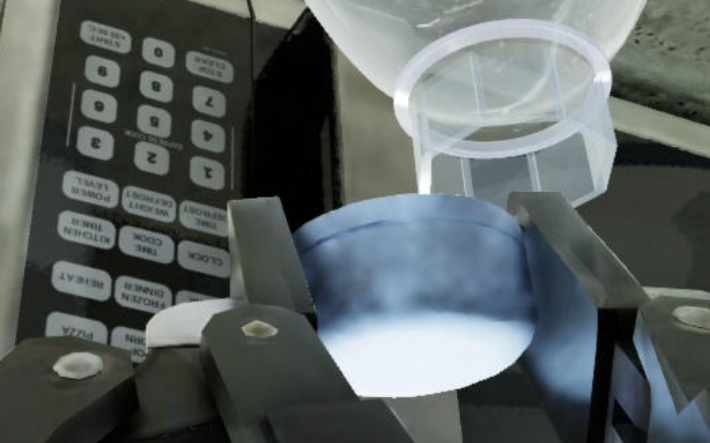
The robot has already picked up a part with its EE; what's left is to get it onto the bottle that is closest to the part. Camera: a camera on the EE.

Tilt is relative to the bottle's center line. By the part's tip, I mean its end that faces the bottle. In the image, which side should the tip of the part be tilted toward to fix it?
Right

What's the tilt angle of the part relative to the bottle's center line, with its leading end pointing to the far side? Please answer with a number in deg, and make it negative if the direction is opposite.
-6

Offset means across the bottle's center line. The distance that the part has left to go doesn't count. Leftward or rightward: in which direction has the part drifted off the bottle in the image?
Leftward
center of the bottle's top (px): (515, 174)
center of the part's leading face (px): (396, 250)
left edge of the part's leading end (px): (277, 267)
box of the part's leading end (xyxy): [276, 190, 520, 302]
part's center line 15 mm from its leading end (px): (412, 354)
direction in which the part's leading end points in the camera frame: [-0.02, -0.85, 0.53]
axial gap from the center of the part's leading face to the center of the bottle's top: 10.8 mm
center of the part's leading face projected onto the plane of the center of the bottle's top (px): (391, 185)
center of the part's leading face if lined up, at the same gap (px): (525, 241)
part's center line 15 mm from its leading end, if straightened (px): (405, 350)
